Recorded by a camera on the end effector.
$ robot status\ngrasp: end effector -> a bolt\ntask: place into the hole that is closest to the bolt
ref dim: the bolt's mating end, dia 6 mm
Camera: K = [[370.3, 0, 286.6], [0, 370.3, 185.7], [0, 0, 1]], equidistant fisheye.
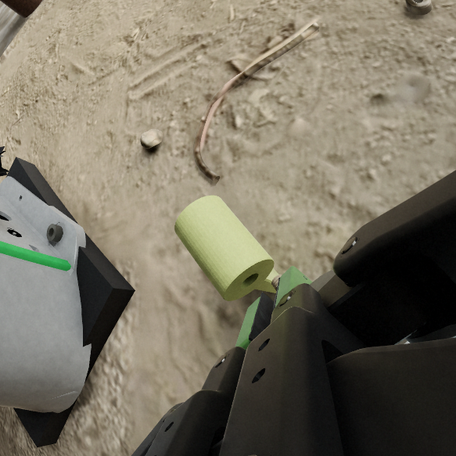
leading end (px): x=277, y=278
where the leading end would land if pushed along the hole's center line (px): x=265, y=264
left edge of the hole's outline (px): x=241, y=287
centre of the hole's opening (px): x=249, y=280
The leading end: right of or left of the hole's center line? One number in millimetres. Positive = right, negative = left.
+8.5
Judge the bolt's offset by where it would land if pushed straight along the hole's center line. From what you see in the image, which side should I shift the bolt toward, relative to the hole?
The left
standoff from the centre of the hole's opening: 7.4 mm
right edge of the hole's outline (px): x=258, y=273
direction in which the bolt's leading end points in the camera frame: [-0.54, -0.58, 0.61]
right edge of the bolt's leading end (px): x=283, y=274
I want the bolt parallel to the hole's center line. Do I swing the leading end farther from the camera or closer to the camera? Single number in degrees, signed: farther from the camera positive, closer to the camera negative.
-11
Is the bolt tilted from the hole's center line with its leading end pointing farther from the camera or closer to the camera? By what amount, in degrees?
farther, 11 degrees
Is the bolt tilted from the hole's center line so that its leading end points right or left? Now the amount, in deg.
right, 4 degrees
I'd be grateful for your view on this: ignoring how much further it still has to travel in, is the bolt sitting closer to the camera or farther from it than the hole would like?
closer
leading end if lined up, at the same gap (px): x=261, y=295
